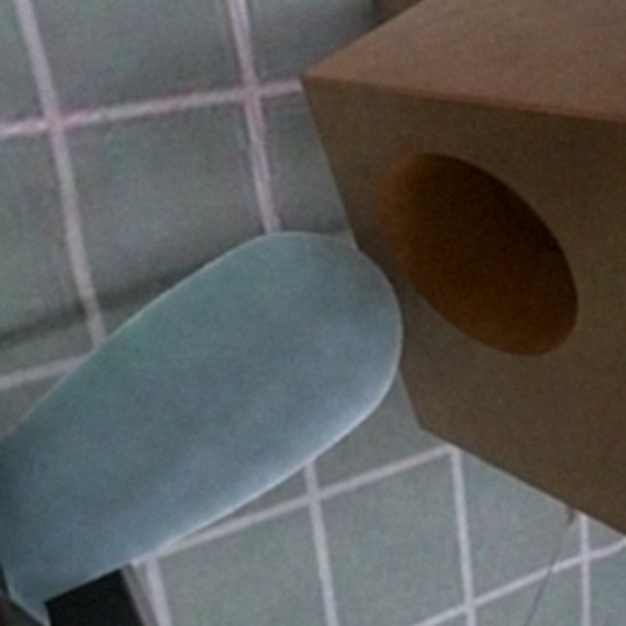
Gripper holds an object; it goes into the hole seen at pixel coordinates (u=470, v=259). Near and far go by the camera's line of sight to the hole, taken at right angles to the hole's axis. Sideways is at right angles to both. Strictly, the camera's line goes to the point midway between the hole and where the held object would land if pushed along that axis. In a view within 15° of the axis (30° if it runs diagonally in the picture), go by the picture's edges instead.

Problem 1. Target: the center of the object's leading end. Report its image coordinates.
[377, 278]
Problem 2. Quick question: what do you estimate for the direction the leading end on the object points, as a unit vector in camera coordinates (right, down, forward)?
[0.76, -0.53, 0.37]
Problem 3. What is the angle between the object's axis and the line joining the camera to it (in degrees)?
68 degrees
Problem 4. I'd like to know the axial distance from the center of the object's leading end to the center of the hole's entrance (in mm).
1.6 mm
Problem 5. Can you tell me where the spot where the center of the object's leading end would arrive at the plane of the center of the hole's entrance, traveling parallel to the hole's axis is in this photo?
[384, 272]
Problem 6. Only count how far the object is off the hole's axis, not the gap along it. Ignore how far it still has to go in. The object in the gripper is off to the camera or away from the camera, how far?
Away from the camera, 20.3 mm.
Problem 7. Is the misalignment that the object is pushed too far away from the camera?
Yes
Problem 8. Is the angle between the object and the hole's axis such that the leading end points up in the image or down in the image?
down
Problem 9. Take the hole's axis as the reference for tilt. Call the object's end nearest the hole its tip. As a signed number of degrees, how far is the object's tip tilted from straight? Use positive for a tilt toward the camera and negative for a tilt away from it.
+6°
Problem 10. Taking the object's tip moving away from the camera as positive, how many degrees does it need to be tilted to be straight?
6°
